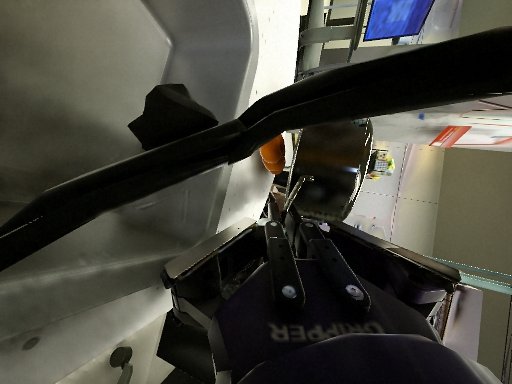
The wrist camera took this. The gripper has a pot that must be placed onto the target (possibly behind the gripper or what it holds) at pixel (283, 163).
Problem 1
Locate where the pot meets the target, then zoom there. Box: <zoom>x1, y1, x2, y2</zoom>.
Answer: <zoom>210, 70, 400, 260</zoom>
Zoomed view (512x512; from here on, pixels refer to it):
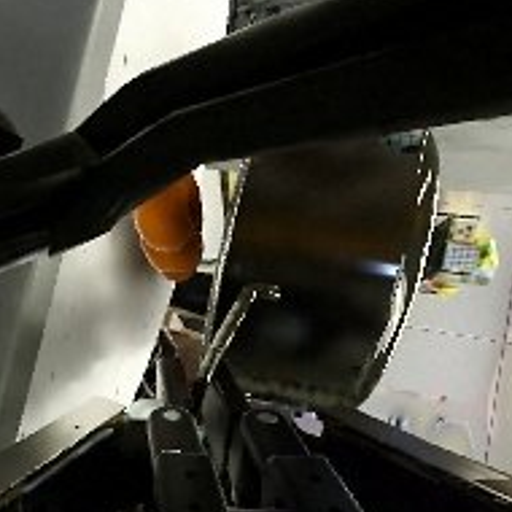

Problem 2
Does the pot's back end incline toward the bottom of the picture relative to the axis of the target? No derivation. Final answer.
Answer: Yes

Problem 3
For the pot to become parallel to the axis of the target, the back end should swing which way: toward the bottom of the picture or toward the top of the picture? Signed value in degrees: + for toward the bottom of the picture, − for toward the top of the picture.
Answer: -3

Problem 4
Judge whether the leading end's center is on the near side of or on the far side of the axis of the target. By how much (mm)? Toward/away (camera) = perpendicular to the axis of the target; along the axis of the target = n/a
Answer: Unclear from this view: probably between 8.0 mm to the near side and 18.0 mm to the far side. A closer look or another angle would help.

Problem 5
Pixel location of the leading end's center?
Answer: (238, 251)

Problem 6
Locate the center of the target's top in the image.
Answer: (197, 251)

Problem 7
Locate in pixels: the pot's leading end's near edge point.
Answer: (218, 248)

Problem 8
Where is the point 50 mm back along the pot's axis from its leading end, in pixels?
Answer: (359, 274)

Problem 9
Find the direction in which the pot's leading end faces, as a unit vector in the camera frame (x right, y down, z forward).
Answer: [-0.93, -0.23, 0.28]

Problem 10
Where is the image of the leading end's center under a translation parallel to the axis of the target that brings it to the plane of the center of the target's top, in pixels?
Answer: (199, 246)
